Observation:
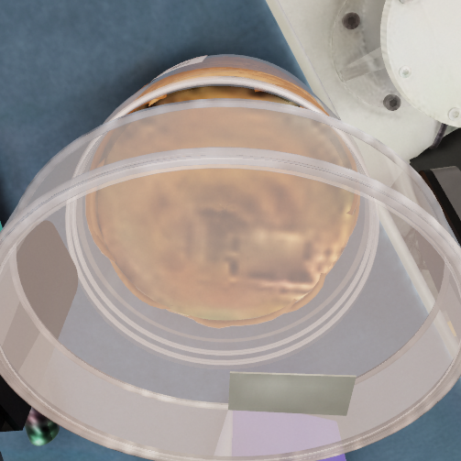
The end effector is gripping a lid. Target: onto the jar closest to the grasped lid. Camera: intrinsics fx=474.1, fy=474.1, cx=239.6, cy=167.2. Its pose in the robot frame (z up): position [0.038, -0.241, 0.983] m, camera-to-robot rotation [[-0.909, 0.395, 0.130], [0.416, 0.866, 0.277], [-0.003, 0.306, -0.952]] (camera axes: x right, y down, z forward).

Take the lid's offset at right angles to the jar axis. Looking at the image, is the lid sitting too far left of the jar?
No
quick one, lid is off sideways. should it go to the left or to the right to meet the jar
to the left
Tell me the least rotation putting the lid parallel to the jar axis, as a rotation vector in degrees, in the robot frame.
[15, -7, 0]
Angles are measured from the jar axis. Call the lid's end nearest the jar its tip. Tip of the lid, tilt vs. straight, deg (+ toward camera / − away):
17°
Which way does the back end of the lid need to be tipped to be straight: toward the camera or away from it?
The back end needs to be tipped toward the camera.
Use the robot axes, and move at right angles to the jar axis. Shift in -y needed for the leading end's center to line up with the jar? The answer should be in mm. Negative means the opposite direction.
-1.4
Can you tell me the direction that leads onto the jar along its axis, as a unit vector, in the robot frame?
[0.00, 0.00, -1.00]
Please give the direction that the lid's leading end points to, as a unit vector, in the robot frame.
[-0.13, -0.26, -0.96]
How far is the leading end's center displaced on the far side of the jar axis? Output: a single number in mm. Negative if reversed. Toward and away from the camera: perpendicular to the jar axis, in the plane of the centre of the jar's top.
-3.0
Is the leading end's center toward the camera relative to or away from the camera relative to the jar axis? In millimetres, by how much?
3.0 mm toward
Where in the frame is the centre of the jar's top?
[222, 236]
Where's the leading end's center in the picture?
[230, 290]
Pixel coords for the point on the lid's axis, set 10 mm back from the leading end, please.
[228, 334]
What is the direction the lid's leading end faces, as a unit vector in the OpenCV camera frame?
[0.01, -0.57, 0.82]
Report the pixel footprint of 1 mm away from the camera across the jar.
3.6
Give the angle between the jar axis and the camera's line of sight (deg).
26
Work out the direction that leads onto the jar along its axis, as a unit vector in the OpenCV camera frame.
[0.00, -0.31, 0.95]
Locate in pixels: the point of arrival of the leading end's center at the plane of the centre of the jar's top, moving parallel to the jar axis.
[232, 226]
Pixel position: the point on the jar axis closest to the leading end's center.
[216, 303]
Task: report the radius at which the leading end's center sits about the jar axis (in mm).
3.9
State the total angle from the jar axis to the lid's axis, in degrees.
17
